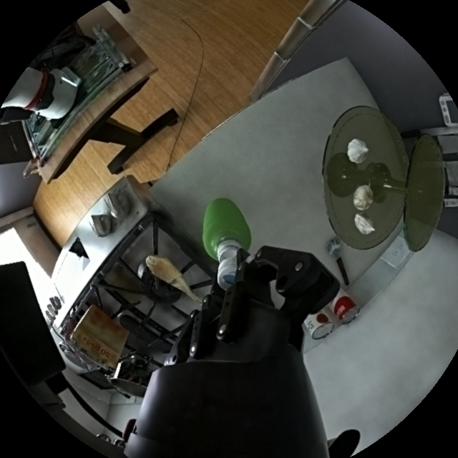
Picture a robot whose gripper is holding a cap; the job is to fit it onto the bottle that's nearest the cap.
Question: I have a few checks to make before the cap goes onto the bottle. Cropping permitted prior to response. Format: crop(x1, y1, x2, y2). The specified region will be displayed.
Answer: crop(190, 220, 290, 320)
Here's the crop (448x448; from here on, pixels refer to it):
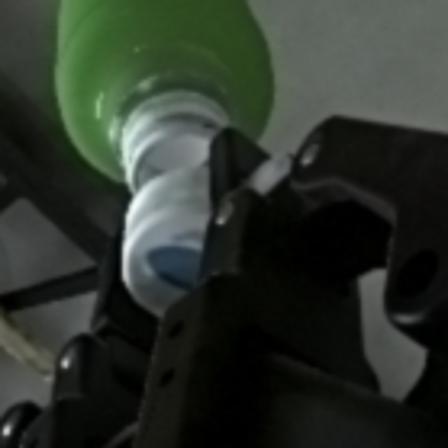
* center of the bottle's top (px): (185, 178)
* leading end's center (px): (195, 227)
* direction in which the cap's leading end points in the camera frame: [0.02, -0.32, 0.95]
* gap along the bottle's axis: 17.9 mm
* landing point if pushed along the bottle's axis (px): (186, 187)
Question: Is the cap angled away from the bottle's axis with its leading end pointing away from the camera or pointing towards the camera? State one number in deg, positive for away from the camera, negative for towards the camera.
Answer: 2
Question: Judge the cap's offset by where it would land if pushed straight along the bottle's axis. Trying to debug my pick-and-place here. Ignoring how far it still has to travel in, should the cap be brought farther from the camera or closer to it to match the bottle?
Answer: Closer
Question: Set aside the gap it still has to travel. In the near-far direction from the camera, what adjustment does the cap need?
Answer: Move it nearer the camera.
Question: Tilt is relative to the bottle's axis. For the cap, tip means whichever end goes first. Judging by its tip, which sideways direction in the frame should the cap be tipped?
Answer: Left
